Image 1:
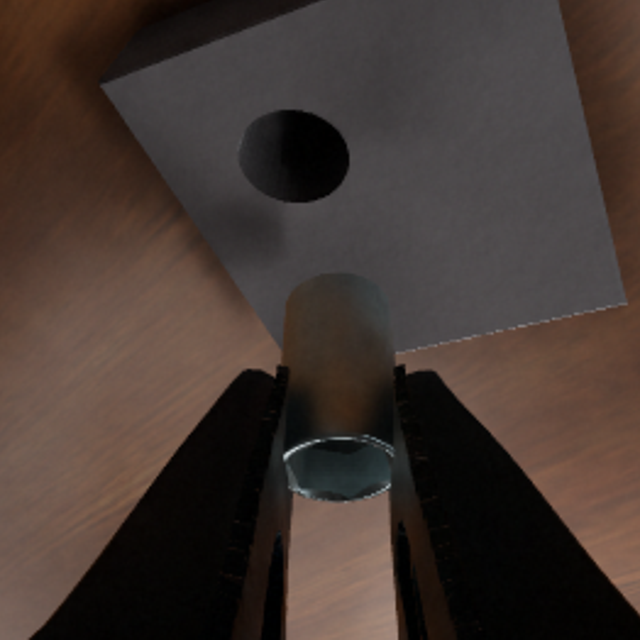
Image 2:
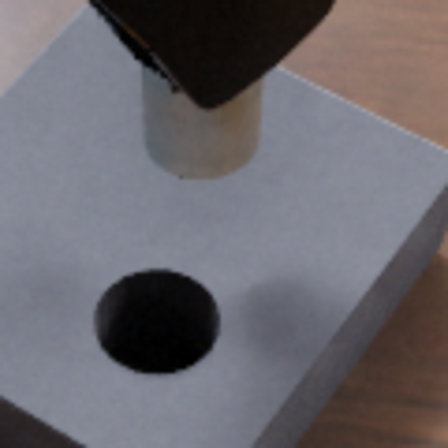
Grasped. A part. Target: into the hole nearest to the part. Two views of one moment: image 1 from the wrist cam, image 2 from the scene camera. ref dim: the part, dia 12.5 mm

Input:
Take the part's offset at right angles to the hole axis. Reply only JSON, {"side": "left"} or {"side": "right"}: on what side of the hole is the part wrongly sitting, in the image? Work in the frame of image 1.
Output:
{"side": "right"}
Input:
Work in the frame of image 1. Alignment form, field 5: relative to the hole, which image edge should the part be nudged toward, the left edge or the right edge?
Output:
Left edge
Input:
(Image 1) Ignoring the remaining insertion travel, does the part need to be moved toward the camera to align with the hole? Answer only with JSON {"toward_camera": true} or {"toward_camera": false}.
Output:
{"toward_camera": true}
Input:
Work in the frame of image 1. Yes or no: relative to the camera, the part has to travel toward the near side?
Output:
Yes
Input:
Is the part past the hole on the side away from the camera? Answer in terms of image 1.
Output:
Yes
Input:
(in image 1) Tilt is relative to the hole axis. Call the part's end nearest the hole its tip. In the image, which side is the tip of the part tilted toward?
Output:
Left
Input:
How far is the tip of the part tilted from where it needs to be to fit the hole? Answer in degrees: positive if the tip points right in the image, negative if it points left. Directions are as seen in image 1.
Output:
-4.1°
